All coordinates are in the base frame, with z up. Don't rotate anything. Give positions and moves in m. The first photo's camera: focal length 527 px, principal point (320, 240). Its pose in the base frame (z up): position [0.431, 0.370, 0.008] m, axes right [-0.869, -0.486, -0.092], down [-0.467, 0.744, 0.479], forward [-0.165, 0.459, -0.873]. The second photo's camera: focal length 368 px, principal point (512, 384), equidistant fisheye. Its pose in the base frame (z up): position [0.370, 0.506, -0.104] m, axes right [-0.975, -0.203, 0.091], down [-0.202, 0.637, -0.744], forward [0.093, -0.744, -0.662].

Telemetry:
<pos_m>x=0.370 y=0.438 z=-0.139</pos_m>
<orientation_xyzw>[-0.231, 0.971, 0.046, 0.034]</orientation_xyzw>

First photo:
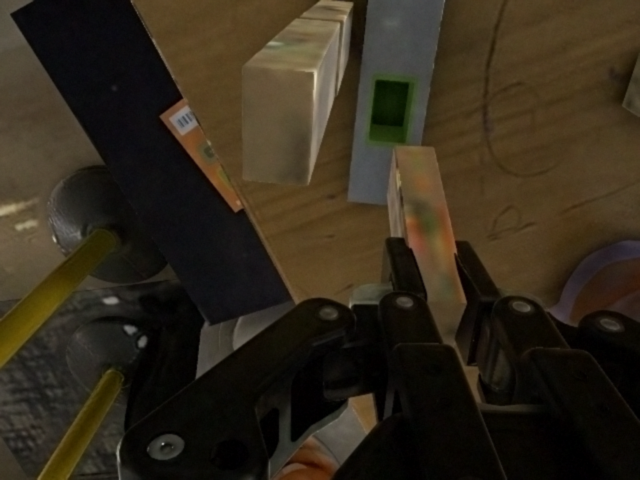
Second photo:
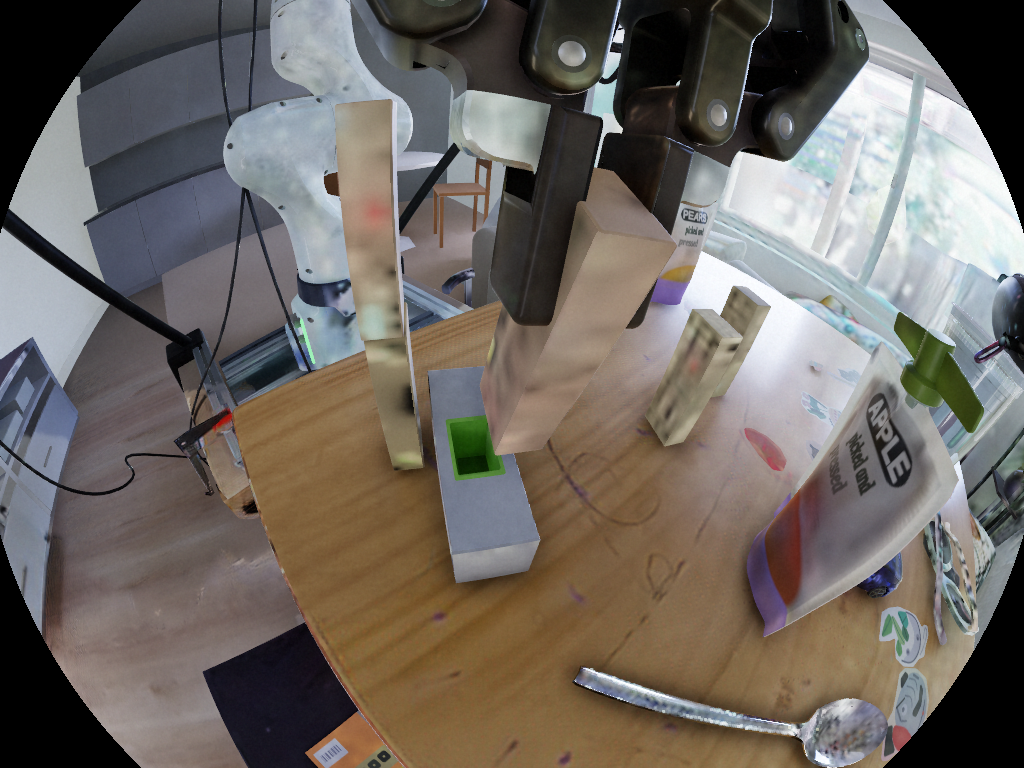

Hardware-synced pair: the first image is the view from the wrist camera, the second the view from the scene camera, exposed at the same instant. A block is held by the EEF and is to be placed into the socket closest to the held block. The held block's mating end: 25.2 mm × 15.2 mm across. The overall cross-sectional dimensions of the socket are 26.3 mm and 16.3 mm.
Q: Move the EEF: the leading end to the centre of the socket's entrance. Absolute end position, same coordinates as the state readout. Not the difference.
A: x=0.384 y=0.428 z=-0.170
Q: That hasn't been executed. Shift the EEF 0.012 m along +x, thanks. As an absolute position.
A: x=0.382 y=0.438 z=-0.139
